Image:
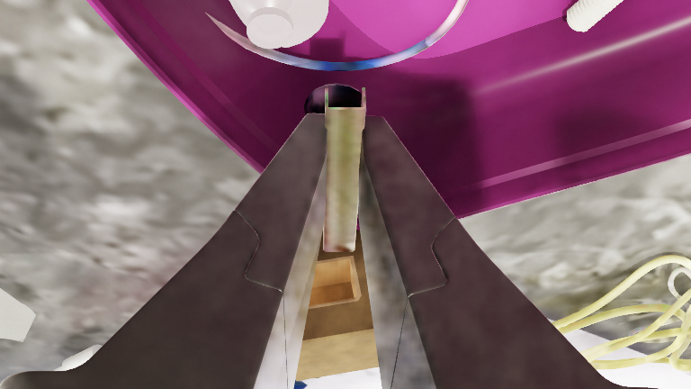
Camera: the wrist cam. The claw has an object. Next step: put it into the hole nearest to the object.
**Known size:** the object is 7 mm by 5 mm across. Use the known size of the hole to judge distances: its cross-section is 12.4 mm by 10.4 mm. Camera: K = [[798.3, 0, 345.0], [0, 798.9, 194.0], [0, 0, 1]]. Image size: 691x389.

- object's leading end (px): (338,242)
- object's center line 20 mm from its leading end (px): (341,191)

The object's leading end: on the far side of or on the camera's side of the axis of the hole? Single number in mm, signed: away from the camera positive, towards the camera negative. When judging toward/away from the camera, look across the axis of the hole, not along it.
5.7

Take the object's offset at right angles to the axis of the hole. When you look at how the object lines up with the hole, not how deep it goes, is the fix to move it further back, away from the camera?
No
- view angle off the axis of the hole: 30.1 degrees
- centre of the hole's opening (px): (327,282)

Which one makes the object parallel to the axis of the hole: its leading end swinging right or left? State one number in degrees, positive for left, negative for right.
-2.8

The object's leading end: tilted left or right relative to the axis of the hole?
left
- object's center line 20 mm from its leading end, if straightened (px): (336,188)
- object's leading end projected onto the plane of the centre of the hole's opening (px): (339,259)
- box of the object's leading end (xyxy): [323, 232, 354, 251]

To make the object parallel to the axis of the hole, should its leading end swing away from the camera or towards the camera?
towards

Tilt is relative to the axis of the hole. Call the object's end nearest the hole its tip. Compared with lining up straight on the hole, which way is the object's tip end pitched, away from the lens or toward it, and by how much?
Away from the lens, 2.4°

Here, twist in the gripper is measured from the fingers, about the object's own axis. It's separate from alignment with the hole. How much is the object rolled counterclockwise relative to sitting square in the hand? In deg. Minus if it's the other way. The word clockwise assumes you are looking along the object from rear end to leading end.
1.8
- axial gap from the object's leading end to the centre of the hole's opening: 7.6 mm
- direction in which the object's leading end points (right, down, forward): [-0.03, 0.56, 0.83]

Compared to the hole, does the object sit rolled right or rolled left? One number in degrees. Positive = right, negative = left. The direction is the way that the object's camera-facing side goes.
-8.8

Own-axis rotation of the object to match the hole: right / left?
right
